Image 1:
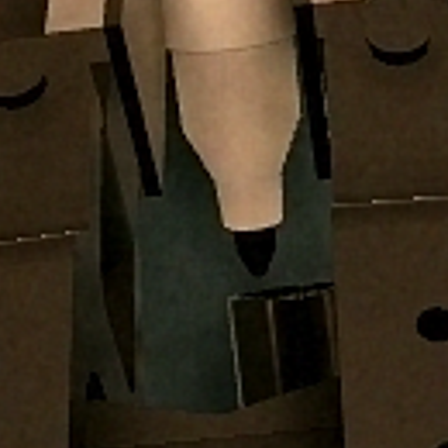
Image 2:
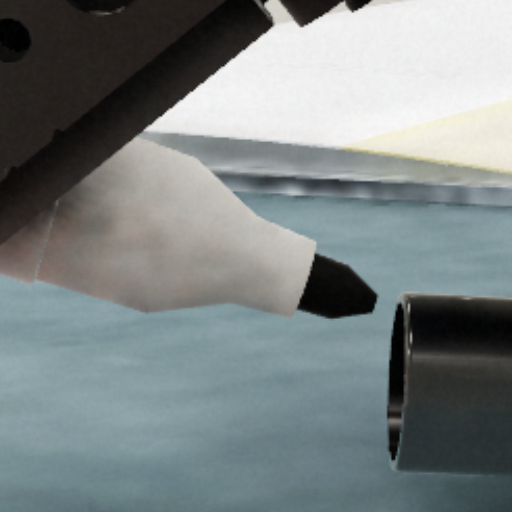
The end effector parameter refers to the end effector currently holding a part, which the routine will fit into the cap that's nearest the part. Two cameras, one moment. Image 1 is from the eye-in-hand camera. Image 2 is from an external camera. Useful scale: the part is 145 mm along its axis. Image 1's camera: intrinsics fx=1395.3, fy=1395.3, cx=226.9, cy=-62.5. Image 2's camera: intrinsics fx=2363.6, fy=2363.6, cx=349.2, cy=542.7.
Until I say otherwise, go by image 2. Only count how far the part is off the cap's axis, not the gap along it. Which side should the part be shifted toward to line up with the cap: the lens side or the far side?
the far side
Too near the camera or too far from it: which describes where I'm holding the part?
Too near the camera.
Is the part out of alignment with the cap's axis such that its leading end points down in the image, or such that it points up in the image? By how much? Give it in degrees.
16° down
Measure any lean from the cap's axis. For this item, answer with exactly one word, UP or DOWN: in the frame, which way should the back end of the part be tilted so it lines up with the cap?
DOWN
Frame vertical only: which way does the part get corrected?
Toward the bottom
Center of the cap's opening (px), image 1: (292, 290)
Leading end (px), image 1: (259, 274)
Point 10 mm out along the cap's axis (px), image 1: (281, 201)
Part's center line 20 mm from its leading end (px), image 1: (238, 95)
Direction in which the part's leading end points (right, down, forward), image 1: [0.12, 0.99, 0.09]
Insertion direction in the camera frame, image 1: [0.12, 0.98, -0.18]
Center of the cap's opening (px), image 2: (396, 381)
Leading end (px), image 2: (374, 303)
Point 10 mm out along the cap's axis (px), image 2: (274, 376)
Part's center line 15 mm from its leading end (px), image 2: (195, 244)
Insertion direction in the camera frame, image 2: [1.00, 0.04, 0.08]
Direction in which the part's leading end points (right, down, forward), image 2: [0.94, 0.30, 0.14]
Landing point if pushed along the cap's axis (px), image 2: (405, 305)
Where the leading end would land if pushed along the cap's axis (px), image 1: (262, 298)
